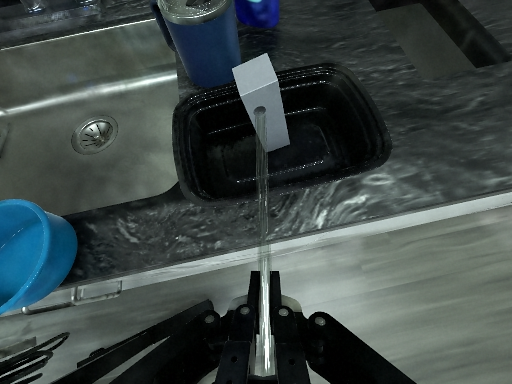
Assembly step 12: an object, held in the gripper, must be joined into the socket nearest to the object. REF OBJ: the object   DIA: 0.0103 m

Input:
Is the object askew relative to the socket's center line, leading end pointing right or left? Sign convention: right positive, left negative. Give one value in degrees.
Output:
14
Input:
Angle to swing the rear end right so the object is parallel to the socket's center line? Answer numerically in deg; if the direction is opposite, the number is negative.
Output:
14
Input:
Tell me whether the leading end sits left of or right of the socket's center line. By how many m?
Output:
0.0002 m left
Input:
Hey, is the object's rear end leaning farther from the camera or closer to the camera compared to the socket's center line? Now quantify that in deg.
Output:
1° farther
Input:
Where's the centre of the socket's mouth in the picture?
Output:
(259,111)
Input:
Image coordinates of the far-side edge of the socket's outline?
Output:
(261,115)
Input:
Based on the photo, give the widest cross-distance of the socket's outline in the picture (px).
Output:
13
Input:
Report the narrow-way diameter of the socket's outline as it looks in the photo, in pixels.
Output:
9
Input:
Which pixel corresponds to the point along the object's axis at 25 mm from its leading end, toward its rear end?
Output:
(261,137)
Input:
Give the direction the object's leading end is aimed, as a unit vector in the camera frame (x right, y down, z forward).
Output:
[-0.02, -0.96, 0.29]
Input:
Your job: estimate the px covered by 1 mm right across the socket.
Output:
1.0
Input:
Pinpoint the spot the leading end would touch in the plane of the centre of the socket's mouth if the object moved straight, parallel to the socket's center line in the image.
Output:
(259,111)
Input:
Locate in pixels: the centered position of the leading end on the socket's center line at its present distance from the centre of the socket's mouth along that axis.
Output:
(260,114)
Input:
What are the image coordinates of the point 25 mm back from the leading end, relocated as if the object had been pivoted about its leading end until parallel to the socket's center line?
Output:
(267,135)
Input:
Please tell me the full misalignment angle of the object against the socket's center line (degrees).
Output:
14
